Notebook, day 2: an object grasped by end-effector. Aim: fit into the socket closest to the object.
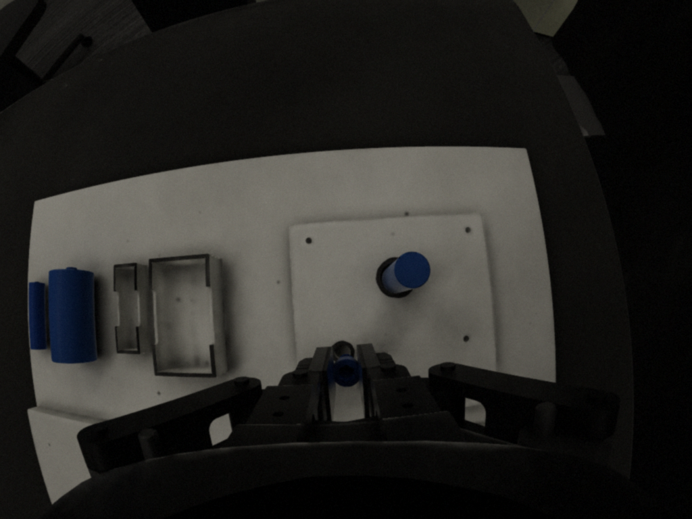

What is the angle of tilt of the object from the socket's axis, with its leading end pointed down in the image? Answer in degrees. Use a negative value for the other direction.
-1

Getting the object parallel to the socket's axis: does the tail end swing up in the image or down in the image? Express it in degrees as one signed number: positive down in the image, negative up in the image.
-1

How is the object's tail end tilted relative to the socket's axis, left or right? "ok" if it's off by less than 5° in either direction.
ok

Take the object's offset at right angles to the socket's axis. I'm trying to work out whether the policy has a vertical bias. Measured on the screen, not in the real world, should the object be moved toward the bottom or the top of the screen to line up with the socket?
Top

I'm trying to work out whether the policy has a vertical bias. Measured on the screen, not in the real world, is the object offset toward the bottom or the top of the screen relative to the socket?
Bottom
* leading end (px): (346,361)
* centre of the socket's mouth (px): (342,352)
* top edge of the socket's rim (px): (342,344)
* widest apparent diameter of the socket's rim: 17 px
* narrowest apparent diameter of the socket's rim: 16 px
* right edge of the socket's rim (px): (350,352)
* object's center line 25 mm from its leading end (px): (346,371)
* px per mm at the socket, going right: 1.9
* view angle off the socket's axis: 8°
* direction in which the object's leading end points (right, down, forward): [0.00, 0.12, 0.99]
